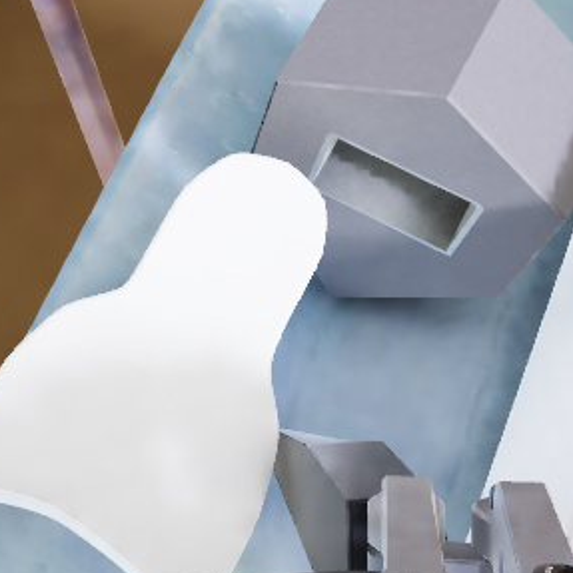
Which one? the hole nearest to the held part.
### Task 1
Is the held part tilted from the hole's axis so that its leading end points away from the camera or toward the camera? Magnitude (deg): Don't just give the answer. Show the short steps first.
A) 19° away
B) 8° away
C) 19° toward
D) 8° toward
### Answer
If it were straight, the held part would be seen about 57° from end-on
It's seen about 65° from end-on
Its rear end leans 65 - 57 = 8° away from the camera, so its leading end points toward the camera
=> D
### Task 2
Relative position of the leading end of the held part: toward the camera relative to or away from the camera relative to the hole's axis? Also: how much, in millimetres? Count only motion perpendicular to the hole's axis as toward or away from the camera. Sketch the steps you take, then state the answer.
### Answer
Leading end at (280, 179), hole at (390, 195)
Gap along the axis ≈ 9.0 mm
Pushed straight in, it lands at (299, 146)
Its miss has a component of 2.2 px toward the camera
Scale that way ≈ 2.94 px/mm
Offset = 2.2 / 2.94 = 0.7 mm
=> toward, 0.7 mm
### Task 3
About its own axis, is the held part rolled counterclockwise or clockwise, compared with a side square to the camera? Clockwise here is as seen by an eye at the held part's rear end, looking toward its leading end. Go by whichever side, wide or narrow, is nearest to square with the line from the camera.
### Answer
counterclockwise
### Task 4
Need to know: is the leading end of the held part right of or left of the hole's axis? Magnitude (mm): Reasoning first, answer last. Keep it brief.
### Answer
Leading end at (280, 179), hole at (390, 195)
Gap along the axis ≈ 9.0 mm
Pushed straight in, it lands at (299, 146)
Its miss has a component of 103.6 px left
Scale that way ≈ 5.11 px/mm
Offset = 103.6 / 5.11 = 20.3 mm
=> left, 20.3 mm
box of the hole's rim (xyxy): [311, 136, 478, 252]
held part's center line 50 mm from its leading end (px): (155, 391)
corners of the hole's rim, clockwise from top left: (333, 136), (478, 206), (445, 252), (311, 185)
